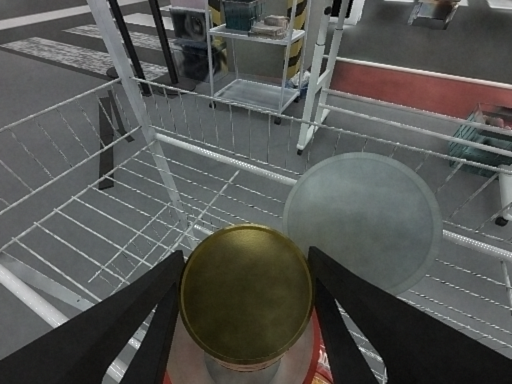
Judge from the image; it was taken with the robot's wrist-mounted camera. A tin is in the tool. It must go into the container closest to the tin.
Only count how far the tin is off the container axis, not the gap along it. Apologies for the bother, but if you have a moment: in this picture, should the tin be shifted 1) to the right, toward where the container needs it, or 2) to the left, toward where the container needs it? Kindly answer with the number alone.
2

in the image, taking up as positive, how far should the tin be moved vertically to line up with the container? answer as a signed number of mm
-7.2 mm
